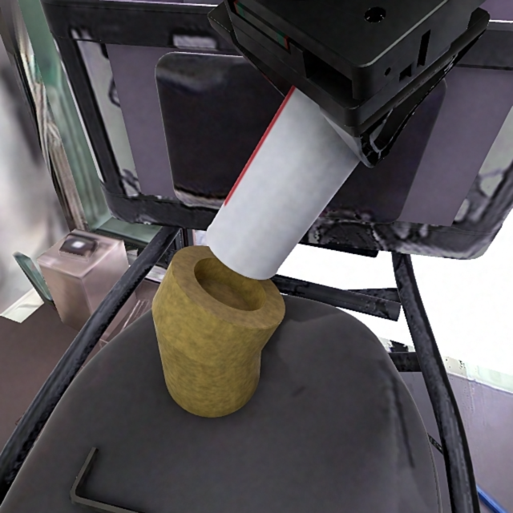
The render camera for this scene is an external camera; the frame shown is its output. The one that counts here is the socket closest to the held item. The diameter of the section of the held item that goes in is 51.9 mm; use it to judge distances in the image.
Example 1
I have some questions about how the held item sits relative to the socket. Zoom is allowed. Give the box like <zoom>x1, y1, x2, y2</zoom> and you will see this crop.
<zoom>50, 80, 370, 400</zoom>
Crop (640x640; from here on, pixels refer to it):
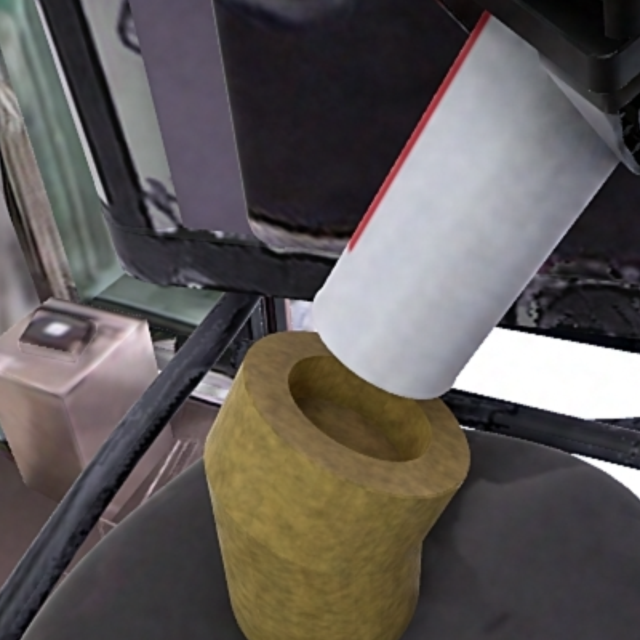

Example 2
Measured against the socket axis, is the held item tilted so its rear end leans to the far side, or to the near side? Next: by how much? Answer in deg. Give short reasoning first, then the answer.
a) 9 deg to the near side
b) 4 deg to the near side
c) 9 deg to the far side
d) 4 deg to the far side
Leading end at [384, 341]
50 mm back along its center line: [468, 214]
If it were straight, that would be at [460, 205]
The difference has a component of 3.1 px to the near side
At about 0.86 px/mm, that's 3.1 / 0.86 = 3.6 mm
Its rear end leans asin(3.6 / 50) = 4° that way, so its leading end points to the far side
Answer: b

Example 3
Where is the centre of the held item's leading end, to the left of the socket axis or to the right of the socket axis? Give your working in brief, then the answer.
Leading end at [384, 341], socket at [362, 405]
Gap along the axis ≈ 24.3 mm
Pushed straight in, it lands at [351, 398]
Its miss has a component of 12.3 px left
Scale that way ≈ 3.02 px/mm
Offset = 12.3 / 3.02 = 4.1 mm
Answer: left

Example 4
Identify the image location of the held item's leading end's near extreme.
[361, 378]

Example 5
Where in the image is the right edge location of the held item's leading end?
[452, 385]

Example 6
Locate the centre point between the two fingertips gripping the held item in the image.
[580, 101]

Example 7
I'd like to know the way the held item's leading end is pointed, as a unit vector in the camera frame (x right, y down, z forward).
[-0.50, 0.72, 0.48]

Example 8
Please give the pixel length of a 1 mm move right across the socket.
3.0

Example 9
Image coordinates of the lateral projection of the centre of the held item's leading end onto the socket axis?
[395, 348]
